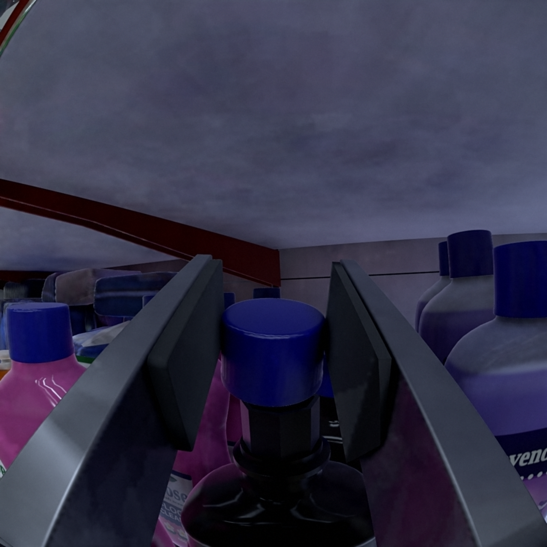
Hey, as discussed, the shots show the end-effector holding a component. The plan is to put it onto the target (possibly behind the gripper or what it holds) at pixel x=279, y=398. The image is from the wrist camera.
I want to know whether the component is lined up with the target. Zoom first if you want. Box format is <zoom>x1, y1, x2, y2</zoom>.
<zoom>210, 290, 370, 450</zoom>
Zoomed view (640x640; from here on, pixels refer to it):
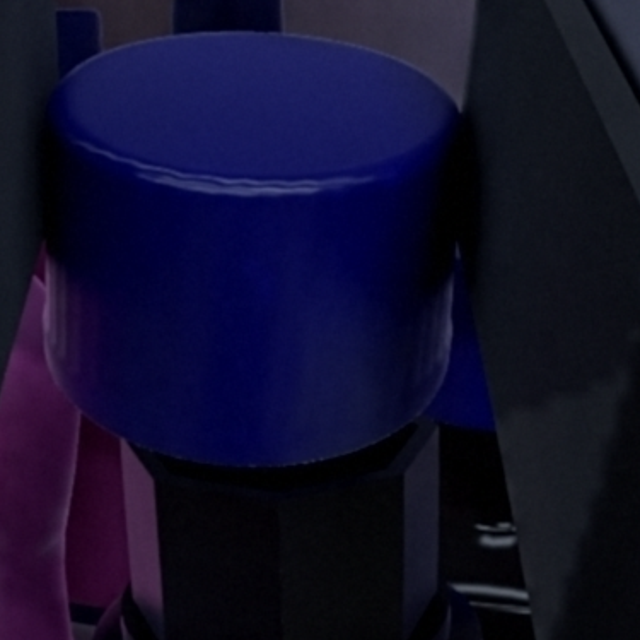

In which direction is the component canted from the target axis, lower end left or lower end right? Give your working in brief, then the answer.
Lower end at (247, 340)
10 mm back along its center line: (251, 217)
If it were straight, that would be at (241, 204)
The difference has a component of 9.7 px right
At about 14.65 px/mm, that's 9.7 / 14.65 = 0.7 mm
Its upper end leans asin(0.7 / 10) = 4° that way, so its lower end points left
Final answer: left

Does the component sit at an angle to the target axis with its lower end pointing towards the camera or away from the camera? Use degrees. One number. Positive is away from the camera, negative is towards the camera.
+16
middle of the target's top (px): (280, 431)
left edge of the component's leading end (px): (47, 332)
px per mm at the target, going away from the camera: 5.1
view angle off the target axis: 67°
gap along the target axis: 7.4 mm
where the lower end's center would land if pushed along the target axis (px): (250, 434)
